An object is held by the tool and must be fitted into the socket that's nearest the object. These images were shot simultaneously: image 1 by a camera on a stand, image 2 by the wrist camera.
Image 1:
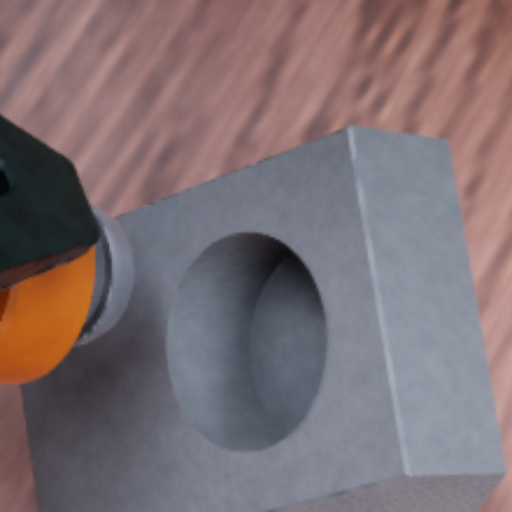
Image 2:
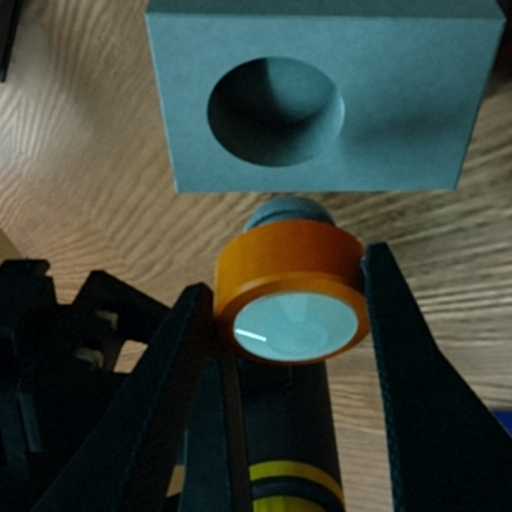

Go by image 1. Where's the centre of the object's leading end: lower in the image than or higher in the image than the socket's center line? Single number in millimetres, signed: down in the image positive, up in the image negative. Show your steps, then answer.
Leading end at (91, 273), socket at (244, 342)
Gap along the axis ≈ 26.1 mm
Pushed straight in, it lands at (221, 282)
Its miss has a component of 59.0 px up in the image
Scale that way ≈ 6.6 px/mm
Offset = 59.0 / 6.6 = 8.9 mm
Answer: -8.9
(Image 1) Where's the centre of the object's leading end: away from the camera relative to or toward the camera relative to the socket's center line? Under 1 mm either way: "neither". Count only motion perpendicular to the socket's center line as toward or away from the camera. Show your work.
Image 1: leading end at (91, 273), socket at (244, 342)
Image 2: leading end at (290, 222), socket at (276, 116)
Let g be the gap along the axis, d the offset away from image 1's camera, and s the offset downward in image 1
s ≈ -8.9 mm
In image 1 it looks 21.9 mm out along the axis: 0.69 g + 0.72 d + 0.01 s = 21.9
In image 2 it looks 2.6 mm across the axis (right is positive): 0.96 d + 0.29 s = 2.6
Solving: g = 26.2 mm, d = 5.4 mm
Answer: Away
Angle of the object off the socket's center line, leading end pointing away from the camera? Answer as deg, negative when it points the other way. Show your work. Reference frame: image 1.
Leading end at (91, 273)
10 mm back along its center line: (37, 269)
If it were straight, that would be at (37, 270)
The difference has a component of 0.5 px away from the camera
At about 4.85 px/mm, that's 0.5 / 4.85 = 0.1 mm
Its back end leans asin(0.1 / 10) = 1° that way, so its leading end points toward the camera
Answer: -1
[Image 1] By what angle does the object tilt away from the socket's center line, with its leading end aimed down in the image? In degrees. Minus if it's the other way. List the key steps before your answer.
Leading end at (91, 273)
10 mm back along its center line: (37, 269)
If it were straight, that would be at (37, 270)
The difference has a component of 0.3 px up in the image
At about 7.17 px/mm, that's 0.3 / 7.17 = 0.0 mm
Its back end leans asin(0.0 / 10) = 0° that way
Answer: 0
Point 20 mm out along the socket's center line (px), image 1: (147, 338)
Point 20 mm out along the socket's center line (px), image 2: (277, 171)
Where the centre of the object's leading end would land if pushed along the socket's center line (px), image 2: (287, 148)
